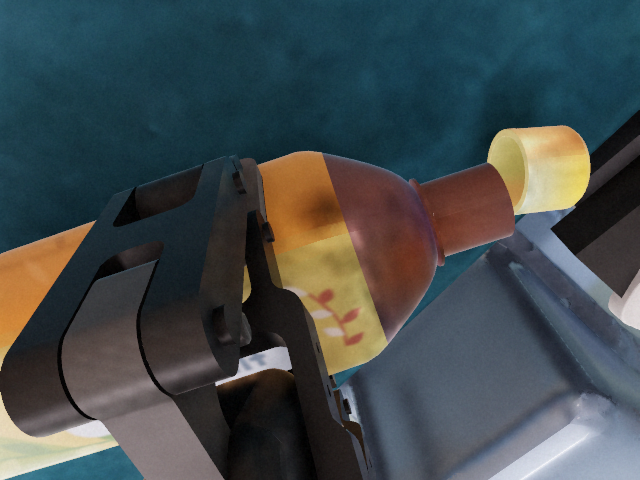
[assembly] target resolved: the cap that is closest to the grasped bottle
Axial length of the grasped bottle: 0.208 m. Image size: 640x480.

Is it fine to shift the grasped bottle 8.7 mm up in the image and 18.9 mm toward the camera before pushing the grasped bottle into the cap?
Not yet. That move goes the wrong way. Tilt the grasped bottle's back end 13° up in the image and 8° toward the camera, pivoting on its leading end. Move the grasped bottle 8.7 mm up in the image and 18.9 mm away from the camera. Then slide it straight in.
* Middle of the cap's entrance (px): (506, 172)
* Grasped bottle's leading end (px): (497, 199)
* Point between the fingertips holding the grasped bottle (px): (262, 255)
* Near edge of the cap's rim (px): (524, 170)
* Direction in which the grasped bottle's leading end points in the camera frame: [0.95, -0.32, -0.05]
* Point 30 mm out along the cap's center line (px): (425, 180)
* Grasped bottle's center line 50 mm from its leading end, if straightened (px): (345, 214)
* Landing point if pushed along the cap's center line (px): (535, 195)
